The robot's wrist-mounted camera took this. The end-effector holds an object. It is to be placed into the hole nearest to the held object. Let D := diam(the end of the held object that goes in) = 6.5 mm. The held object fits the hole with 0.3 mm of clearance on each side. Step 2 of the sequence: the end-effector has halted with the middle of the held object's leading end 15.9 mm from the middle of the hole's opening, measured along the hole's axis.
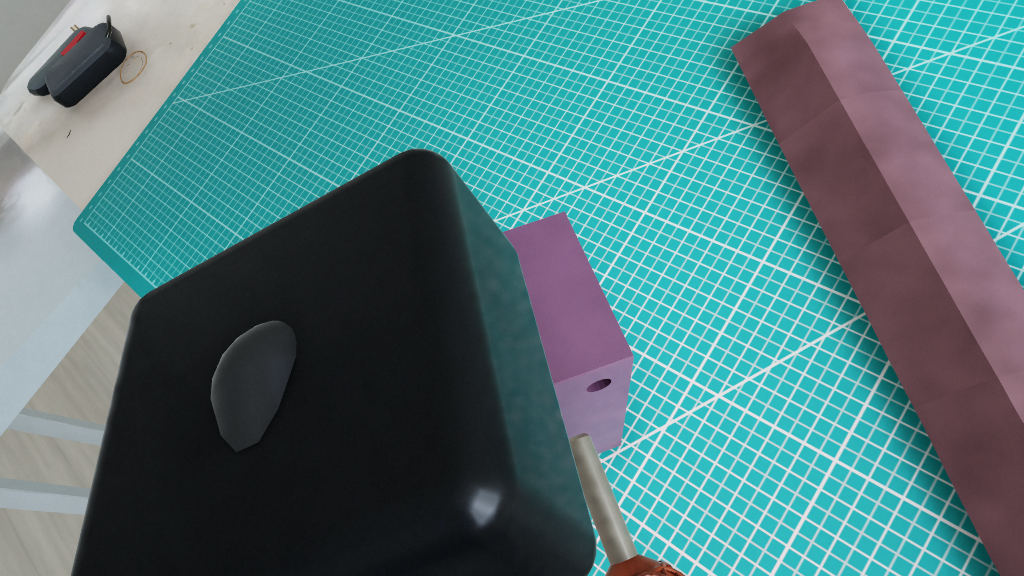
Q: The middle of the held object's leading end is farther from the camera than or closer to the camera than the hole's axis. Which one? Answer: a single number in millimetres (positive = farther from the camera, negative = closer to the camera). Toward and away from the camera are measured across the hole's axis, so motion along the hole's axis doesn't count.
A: -18.1
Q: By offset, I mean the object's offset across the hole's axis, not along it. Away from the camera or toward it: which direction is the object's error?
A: Toward the camera.
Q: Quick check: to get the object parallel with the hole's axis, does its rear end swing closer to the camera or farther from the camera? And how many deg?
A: closer, 13°
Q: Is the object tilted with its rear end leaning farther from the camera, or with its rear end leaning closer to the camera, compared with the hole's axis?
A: farther
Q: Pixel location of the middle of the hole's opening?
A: x=599, y=385
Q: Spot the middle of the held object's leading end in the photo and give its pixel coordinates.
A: x=575, y=436
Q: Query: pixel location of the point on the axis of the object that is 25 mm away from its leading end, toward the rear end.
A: x=617, y=543
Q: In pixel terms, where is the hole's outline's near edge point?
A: x=597, y=381
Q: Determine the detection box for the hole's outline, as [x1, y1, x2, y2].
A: [586, 378, 611, 392]
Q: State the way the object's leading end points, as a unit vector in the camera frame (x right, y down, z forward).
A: [-0.35, -0.89, 0.30]
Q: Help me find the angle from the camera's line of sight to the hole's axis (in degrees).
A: 70°
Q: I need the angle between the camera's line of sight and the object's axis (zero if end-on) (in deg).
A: 86°
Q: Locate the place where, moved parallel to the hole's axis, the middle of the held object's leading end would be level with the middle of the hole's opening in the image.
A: x=551, y=377
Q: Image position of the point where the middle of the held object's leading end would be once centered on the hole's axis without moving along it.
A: x=622, y=439
